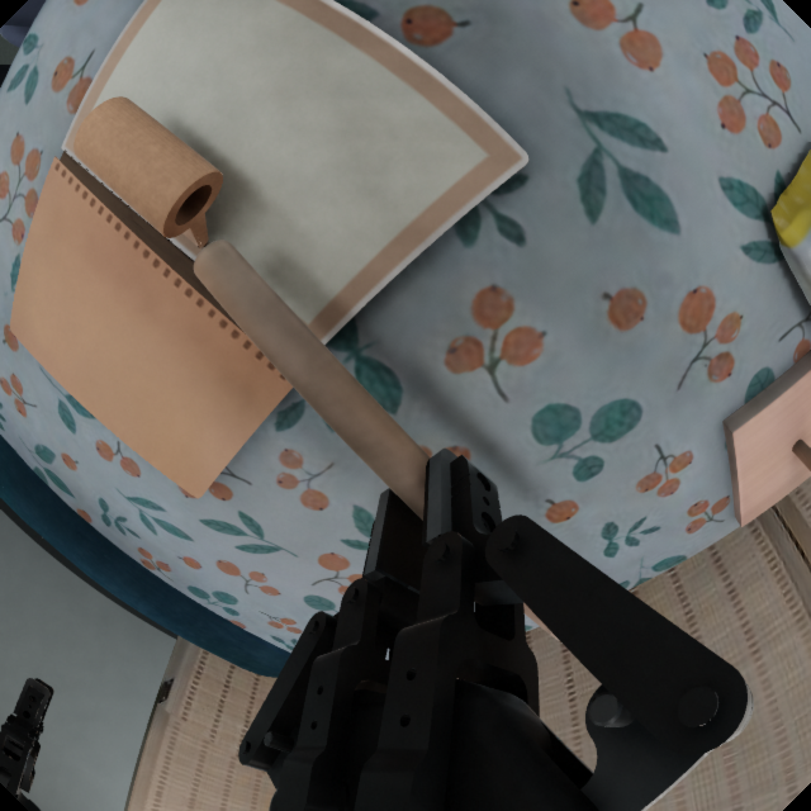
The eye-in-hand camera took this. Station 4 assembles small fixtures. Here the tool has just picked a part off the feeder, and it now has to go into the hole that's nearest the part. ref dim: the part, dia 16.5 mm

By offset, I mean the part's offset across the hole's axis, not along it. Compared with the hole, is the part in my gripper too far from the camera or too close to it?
It's too close to the camera.
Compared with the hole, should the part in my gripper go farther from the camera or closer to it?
It should go farther from the camera.
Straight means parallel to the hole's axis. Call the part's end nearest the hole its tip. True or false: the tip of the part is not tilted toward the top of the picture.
False
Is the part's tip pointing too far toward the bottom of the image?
No
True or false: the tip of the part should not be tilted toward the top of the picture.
True
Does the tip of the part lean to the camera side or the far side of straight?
It leans to the far side, by 15°.
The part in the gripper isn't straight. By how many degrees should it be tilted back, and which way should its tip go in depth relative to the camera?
15°, tip toward the camera
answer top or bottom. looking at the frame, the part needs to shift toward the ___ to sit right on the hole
top
